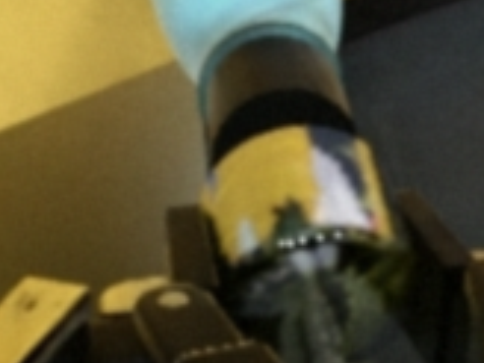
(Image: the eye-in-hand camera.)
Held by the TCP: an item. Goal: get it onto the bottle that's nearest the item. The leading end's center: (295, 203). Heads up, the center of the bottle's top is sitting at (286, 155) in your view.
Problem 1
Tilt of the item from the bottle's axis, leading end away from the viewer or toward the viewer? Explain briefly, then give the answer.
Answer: If it were straight, the item would be seen about 36° from end-on
It's seen about 42° from end-on
Its rear end leans 42 - 36 = 6° away from the viewer, so its leading end points toward the viewer
Answer: Toward

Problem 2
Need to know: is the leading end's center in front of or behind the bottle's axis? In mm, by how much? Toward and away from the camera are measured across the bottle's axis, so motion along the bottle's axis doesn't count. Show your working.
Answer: Leading end at (295, 203), bottle at (286, 155)
Gap along the axis ≈ 21.3 mm
Pushed straight on, it lands at (283, 148)
Its miss has a component of 7.6 px toward the viewer
Scale that way ≈ 3.79 px/mm
Offset = 7.6 / 3.79 = 2.0 mm
Answer: 2.0 mm in front
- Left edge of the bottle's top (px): (212, 172)
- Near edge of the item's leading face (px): (278, 128)
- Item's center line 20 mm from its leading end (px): (310, 274)
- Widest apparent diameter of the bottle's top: 149 px
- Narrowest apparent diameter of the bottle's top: 126 px
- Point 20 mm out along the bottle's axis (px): (297, 207)
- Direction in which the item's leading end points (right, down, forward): [0.02, -0.61, 0.79]
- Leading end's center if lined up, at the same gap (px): (298, 210)
